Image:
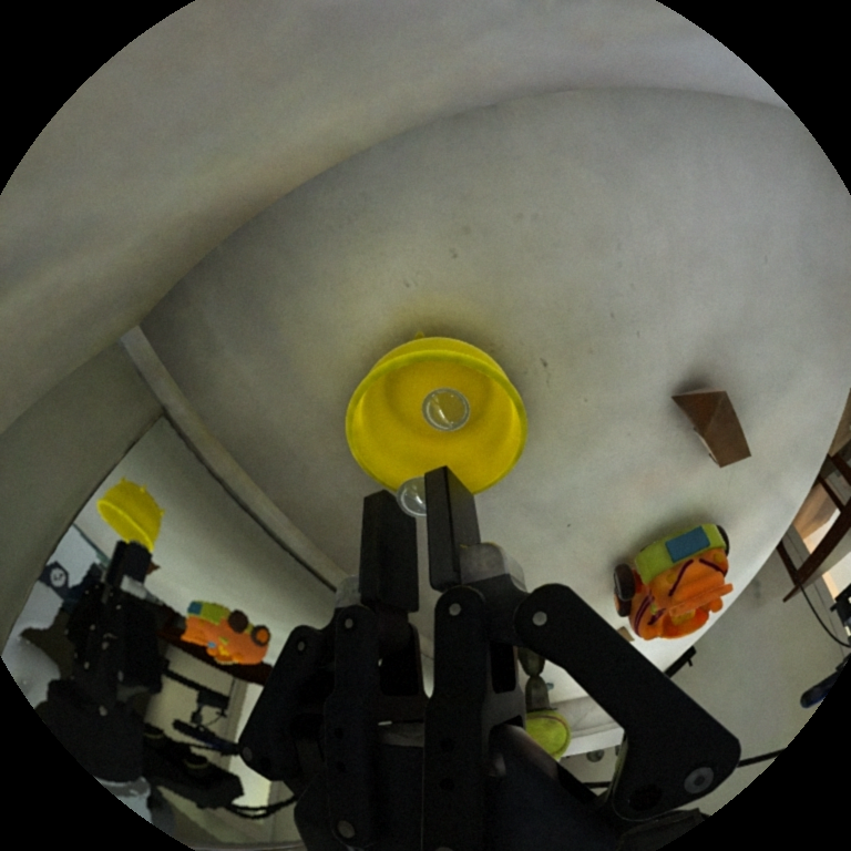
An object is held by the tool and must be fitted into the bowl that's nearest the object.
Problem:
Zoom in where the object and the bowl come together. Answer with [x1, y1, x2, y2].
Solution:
[310, 300, 620, 610]
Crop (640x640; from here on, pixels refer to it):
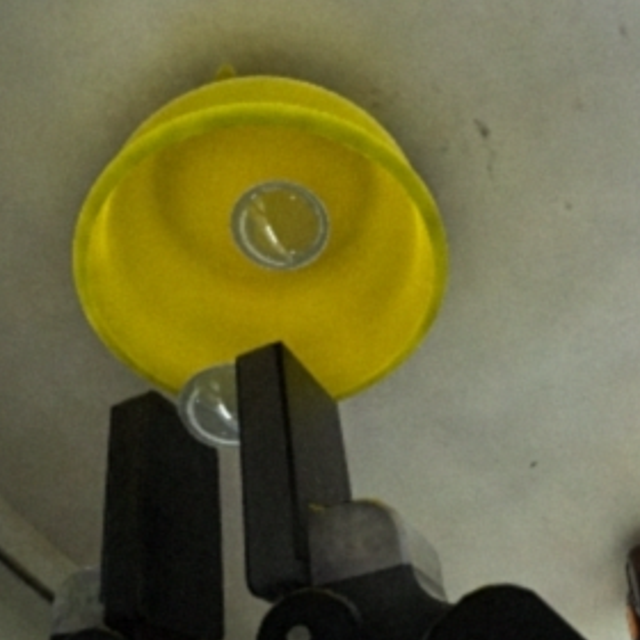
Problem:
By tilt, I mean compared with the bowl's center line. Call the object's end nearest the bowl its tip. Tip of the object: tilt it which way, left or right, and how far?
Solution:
4° to the right
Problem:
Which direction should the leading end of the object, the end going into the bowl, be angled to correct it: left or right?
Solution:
right
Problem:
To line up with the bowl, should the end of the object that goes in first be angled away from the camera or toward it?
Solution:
away
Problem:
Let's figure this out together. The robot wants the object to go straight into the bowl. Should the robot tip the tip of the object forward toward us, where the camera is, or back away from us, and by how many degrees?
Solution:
Back away from us, 7 degrees.
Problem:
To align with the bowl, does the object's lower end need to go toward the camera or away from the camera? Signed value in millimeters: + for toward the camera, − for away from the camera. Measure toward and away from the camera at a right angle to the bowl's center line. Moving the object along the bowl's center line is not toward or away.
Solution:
+20
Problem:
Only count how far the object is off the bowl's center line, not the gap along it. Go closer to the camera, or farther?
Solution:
Closer.
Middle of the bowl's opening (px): (259, 288)
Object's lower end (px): (237, 391)
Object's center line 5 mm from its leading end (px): (238, 415)
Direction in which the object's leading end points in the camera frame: [-0.02, -0.67, 0.74]
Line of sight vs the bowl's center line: 38°
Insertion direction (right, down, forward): [0.05, -0.58, 0.81]
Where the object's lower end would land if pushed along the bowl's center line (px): (238, 376)
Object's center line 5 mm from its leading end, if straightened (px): (236, 413)
